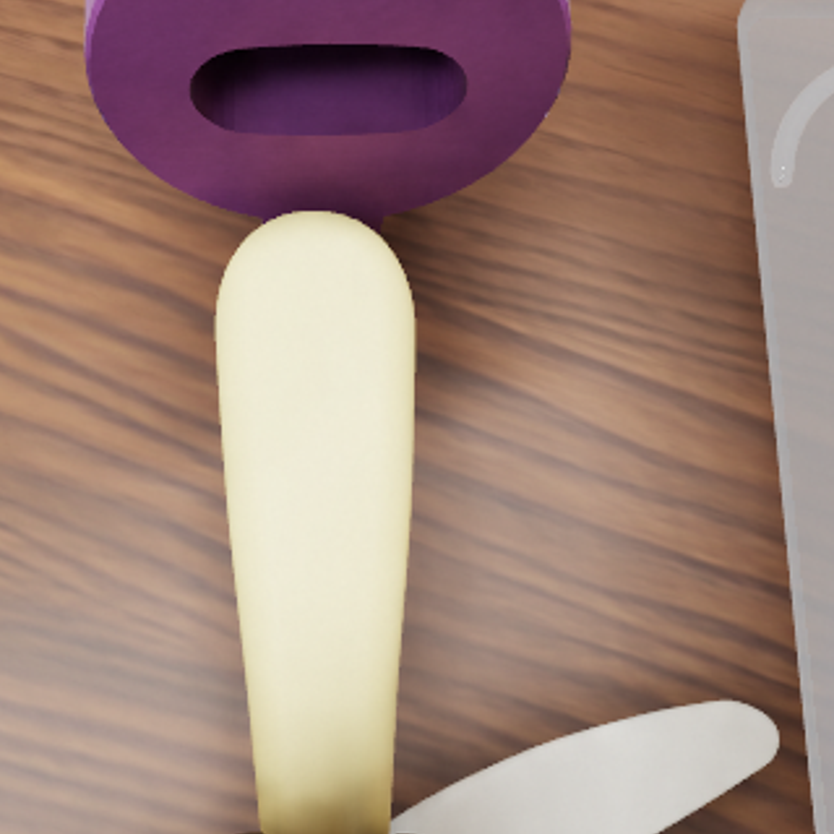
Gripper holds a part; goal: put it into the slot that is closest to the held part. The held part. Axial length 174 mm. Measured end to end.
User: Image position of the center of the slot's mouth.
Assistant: [328, 92]
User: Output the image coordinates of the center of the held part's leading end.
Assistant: [312, 215]
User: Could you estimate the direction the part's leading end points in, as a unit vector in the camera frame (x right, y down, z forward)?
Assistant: [-0.03, -0.99, 0.12]
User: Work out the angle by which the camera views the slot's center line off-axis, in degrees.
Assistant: 52 deg
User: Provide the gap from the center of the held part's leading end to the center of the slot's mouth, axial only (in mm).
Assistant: 2.2 mm
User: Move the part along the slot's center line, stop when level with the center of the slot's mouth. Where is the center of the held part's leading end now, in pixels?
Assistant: [311, 197]
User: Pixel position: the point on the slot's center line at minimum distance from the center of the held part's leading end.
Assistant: [329, 112]
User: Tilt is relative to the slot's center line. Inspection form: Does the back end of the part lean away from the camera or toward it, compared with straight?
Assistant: The back end leans 5° away from the camera.
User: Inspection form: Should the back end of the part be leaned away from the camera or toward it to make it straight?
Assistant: The back end should be leaned 5° toward the camera.
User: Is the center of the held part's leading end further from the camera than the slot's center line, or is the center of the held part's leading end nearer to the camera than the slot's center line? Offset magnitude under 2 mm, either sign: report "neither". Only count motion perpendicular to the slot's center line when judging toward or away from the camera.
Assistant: Further
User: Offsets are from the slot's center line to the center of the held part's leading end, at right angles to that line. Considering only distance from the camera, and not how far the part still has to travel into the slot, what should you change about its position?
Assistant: Move it closer to the camera
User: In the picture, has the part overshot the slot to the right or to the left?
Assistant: It has overshot to the left.
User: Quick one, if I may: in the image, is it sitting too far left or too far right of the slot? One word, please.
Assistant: left
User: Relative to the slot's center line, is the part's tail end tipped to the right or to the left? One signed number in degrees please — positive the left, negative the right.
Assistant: 1
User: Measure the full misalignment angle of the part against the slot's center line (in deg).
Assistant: 5 deg
